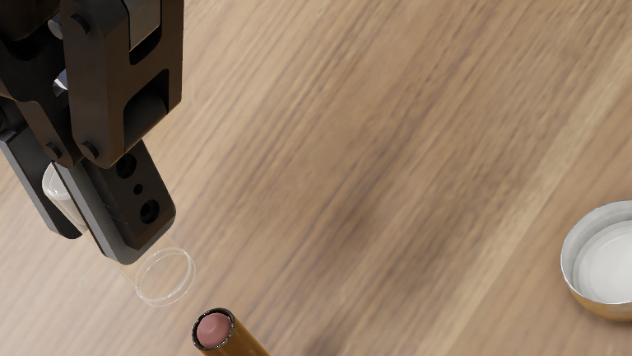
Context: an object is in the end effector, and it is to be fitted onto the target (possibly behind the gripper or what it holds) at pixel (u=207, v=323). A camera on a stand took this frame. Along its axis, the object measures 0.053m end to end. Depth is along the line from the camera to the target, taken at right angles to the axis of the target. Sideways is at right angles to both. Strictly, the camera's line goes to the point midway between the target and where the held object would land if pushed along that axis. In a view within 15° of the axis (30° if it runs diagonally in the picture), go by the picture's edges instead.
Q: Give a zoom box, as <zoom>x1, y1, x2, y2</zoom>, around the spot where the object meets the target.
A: <zoom>100, 186, 270, 356</zoom>
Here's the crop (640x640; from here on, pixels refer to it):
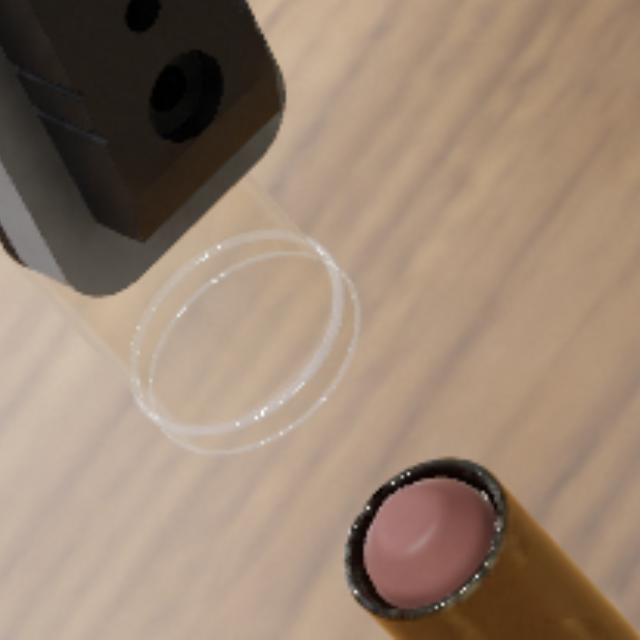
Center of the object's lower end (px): (254, 353)
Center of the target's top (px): (406, 517)
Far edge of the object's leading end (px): (198, 293)
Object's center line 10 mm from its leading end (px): (189, 281)
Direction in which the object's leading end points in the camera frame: [0.41, 0.58, 0.70]
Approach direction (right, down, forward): [0.41, 0.57, 0.71]
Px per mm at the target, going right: 12.5
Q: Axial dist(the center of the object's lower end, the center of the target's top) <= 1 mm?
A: No
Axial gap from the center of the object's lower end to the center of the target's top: 32.1 mm
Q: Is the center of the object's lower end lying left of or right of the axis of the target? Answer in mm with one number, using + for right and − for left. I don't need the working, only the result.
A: 0.3
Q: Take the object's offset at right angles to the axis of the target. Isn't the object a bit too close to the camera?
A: Yes
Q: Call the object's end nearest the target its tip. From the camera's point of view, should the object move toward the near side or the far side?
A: Toward the far side.
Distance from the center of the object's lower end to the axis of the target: 7.0 mm
